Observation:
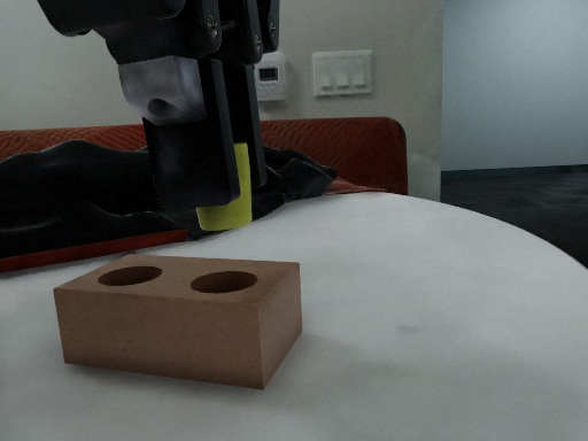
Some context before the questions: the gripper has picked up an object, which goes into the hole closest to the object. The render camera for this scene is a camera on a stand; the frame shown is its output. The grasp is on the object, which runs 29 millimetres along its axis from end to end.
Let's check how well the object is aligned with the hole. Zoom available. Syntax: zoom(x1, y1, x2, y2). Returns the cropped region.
zoom(170, 180, 310, 320)
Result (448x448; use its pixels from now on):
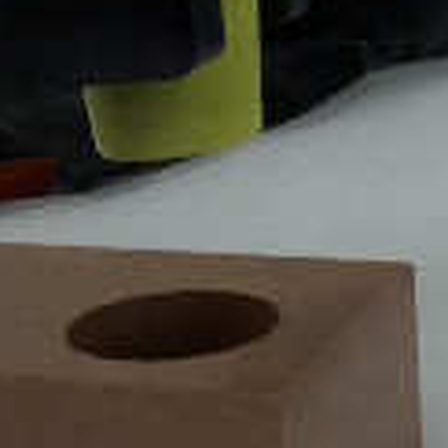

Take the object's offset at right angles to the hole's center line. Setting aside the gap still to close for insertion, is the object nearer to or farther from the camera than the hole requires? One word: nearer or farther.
farther

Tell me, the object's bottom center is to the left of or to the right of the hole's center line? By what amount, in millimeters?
1.9 mm right

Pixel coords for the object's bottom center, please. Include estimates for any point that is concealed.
[180, 142]

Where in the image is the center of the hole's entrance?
[173, 323]

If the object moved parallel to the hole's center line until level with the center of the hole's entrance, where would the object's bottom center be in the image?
[192, 306]
